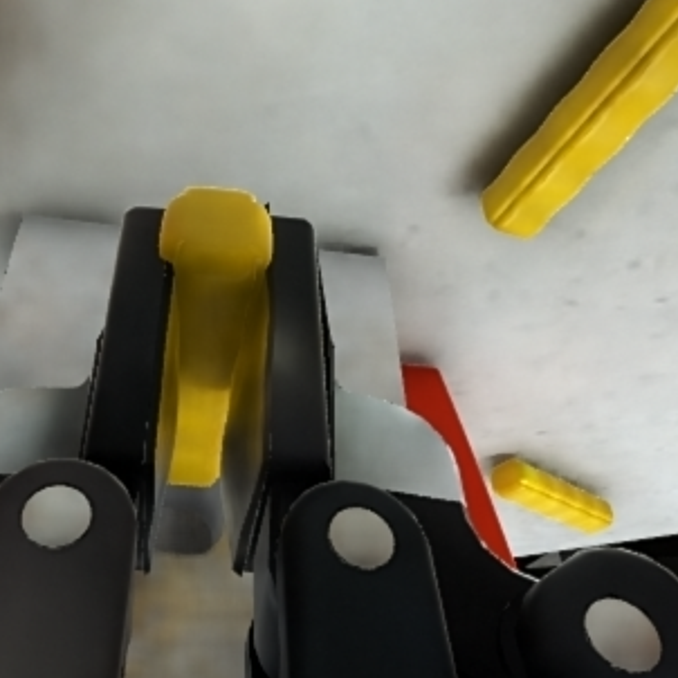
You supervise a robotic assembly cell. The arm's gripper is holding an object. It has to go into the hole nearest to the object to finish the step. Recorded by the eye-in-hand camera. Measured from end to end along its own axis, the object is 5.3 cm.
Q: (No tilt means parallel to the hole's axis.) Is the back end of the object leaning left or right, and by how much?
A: Left, 2°

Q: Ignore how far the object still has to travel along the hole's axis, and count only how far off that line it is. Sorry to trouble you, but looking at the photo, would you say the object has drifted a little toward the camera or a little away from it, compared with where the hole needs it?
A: away

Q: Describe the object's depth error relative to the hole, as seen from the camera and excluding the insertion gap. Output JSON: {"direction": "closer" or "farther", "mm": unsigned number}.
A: {"direction": "farther", "mm": 6}
